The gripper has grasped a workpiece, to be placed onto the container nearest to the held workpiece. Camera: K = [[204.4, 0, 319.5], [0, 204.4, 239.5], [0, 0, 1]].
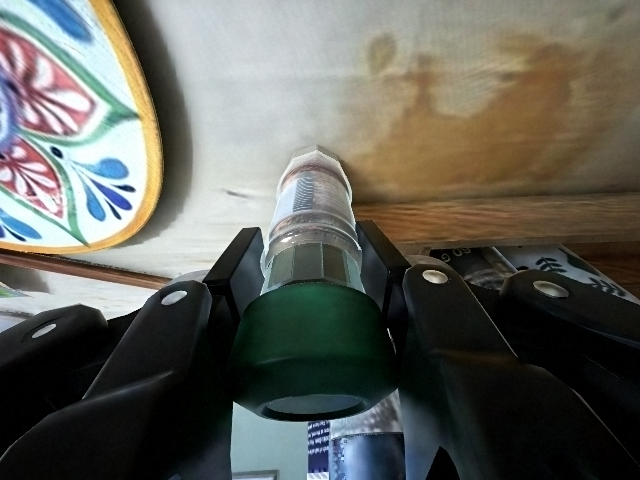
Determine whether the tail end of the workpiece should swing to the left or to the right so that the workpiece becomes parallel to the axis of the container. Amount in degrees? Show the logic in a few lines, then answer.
Leading end at [312, 324]
10 mm back along its center line: [313, 362]
If it were straight, that would be at [312, 362]
The difference has a component of 0.9 px to the right
At about 3.93 px/mm, that's 0.9 / 3.93 = 0.2 mm
Its tail end leans asin(0.2 / 10) = 1° that way, so its leading end points to the left
=> Left, 1 degree
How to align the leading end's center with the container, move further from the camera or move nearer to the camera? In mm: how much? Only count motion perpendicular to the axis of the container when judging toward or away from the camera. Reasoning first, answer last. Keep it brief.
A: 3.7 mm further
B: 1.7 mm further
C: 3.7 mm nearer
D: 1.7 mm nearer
Leading end at [312, 324], container at [313, 309]
Gap along the axis ≈ 7.3 mm
Pushed straight on, it lands at [312, 302]
Its miss has a component of 6.4 px nearer to the camera
Scale that way ≈ 1.71 px/mm
Offset = 6.4 / 1.71 = 3.7 mm
=> A
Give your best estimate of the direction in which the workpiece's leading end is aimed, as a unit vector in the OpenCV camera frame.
[-0.05, -0.64, 0.76]
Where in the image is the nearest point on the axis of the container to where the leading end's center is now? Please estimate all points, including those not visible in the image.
[312, 330]
